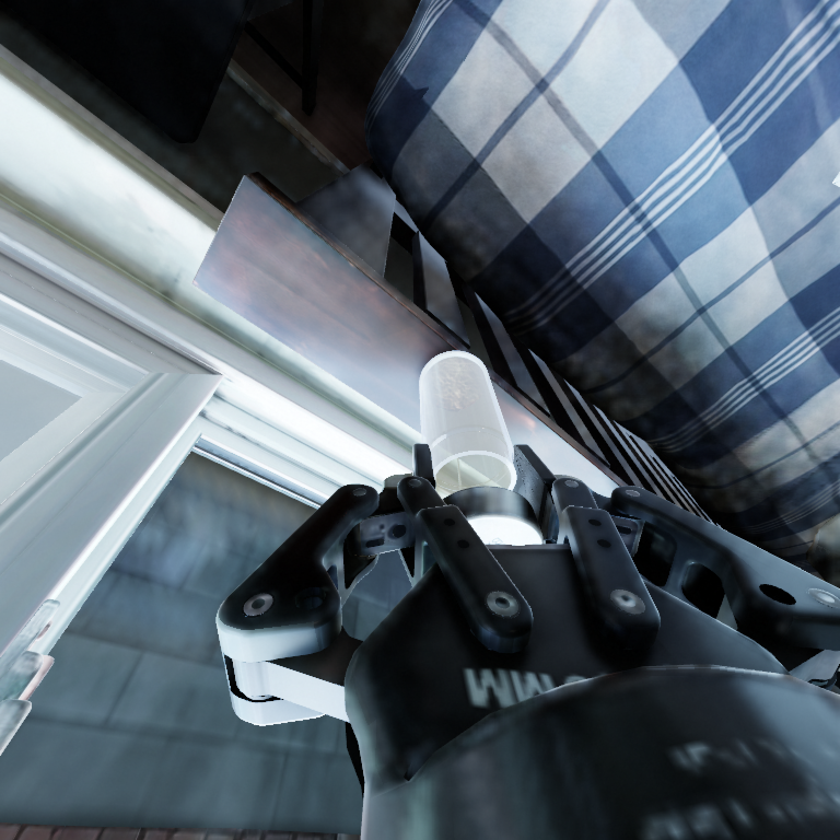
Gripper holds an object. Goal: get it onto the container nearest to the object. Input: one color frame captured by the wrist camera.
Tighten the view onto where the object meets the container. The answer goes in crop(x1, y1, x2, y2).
crop(390, 400, 550, 560)
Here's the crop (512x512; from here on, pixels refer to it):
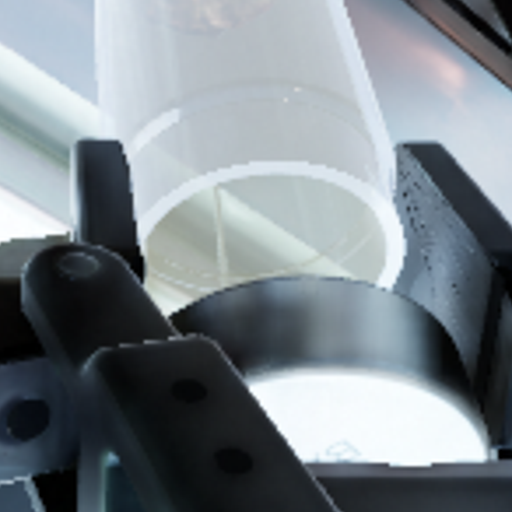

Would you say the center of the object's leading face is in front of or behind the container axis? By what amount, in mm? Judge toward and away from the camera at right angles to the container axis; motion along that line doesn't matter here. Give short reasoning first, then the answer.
Leading end at (285, 393), container at (263, 264)
Gap along the axis ≈ 17.5 mm
Pushed straight on, it lands at (265, 288)
Its miss has a component of 23.5 px away from the viewer
Scale that way ≈ 4.89 px/mm
Offset = 23.5 / 4.89 = 4.8 mm
Answer: behind, 4.8 mm

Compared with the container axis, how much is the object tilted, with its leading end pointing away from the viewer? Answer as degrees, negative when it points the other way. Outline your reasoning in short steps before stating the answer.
Leading end at (285, 393)
10 mm back along its center line: (298, 462)
If it were straight, that would be at (298, 463)
The difference has a component of 1.0 px toward the viewer
At about 4.79 px/mm, that's 1.0 / 4.79 = 0.2 mm
Its tail end leans asin(0.2 / 10) = 1° that way, so its leading end points away from the viewer
Answer: 1

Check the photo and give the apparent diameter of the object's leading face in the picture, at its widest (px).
350 px

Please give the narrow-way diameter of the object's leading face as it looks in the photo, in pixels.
218 px

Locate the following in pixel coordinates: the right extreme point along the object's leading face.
(461, 366)

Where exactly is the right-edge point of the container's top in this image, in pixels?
(405, 240)

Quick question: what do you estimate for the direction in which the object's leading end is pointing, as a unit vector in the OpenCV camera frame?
[-0.03, -0.59, 0.80]

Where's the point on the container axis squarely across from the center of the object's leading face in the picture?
(283, 370)
